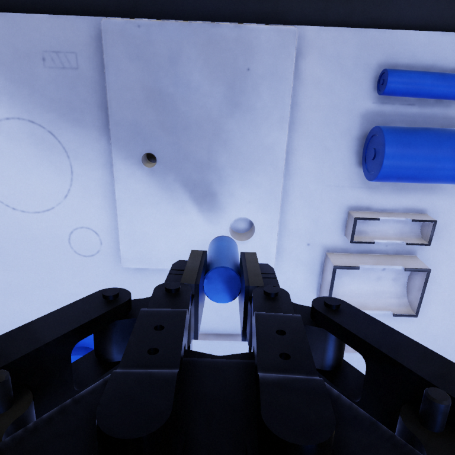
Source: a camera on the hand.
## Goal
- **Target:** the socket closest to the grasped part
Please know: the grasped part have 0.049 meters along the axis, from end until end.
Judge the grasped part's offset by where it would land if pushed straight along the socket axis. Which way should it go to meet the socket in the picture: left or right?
Right
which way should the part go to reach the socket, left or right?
right
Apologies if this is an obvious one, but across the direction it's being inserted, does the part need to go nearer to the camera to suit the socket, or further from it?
further
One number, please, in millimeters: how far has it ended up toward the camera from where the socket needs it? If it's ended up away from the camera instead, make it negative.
+7 mm
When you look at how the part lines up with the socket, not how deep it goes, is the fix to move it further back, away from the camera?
Yes
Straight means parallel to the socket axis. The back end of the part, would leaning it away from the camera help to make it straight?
Yes
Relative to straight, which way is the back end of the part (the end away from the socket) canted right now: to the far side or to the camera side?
Camera side
